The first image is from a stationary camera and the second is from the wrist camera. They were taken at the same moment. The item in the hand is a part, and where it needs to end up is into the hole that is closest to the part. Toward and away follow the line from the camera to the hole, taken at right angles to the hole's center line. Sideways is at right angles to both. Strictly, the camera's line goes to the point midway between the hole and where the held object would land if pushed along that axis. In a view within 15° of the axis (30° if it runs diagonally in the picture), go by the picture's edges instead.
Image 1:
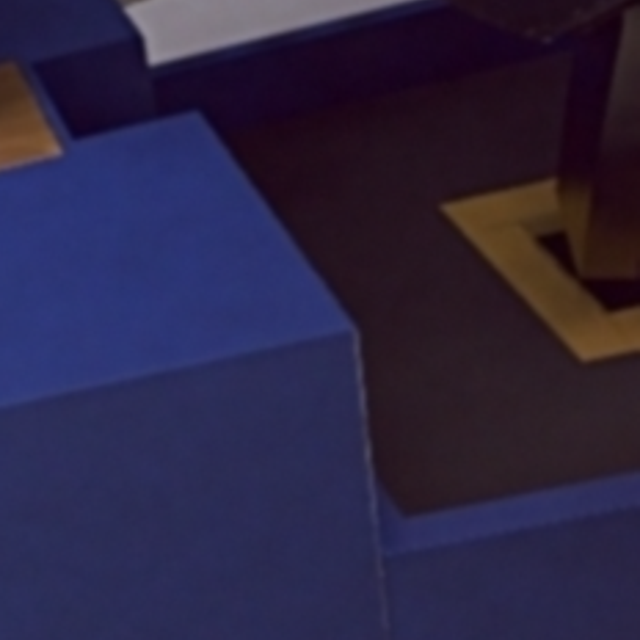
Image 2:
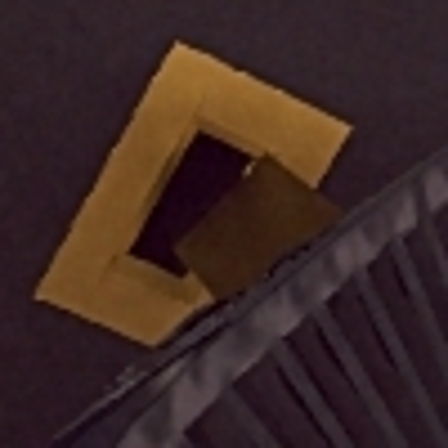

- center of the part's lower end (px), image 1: [594, 233]
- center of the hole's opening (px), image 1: [601, 254]
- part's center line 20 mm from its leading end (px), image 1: [611, 70]
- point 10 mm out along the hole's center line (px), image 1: [599, 169]
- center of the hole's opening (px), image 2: [193, 211]
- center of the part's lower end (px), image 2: [237, 218]
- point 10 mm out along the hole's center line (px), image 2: [213, 258]
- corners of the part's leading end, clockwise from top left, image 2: [267, 152], [301, 187], [207, 283], [171, 249]
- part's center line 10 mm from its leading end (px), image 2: [270, 249]
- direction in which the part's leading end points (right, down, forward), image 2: [-0.25, -0.13, 0.96]
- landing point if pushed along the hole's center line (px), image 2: [226, 196]
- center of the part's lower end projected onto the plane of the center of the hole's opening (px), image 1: [595, 274]
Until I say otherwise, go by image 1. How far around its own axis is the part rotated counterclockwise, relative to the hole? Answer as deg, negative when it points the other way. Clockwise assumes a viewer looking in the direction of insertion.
-19
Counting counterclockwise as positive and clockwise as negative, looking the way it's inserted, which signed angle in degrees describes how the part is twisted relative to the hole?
-19°
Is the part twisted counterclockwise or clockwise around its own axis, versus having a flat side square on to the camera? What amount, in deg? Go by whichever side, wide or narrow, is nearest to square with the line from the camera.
counterclockwise, 14°
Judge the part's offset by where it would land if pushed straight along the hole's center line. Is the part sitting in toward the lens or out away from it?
in
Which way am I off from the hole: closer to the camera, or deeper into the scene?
Closer to the camera.
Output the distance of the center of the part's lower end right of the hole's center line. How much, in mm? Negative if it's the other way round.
-1
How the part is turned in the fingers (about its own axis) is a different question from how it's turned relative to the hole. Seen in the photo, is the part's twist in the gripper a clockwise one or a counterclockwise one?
It's a clockwise twist.
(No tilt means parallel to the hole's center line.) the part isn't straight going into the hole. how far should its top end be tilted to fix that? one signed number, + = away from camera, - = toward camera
+8°
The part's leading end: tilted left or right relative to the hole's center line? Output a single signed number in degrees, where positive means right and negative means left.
-4
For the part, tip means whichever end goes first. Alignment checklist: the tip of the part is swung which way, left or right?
left
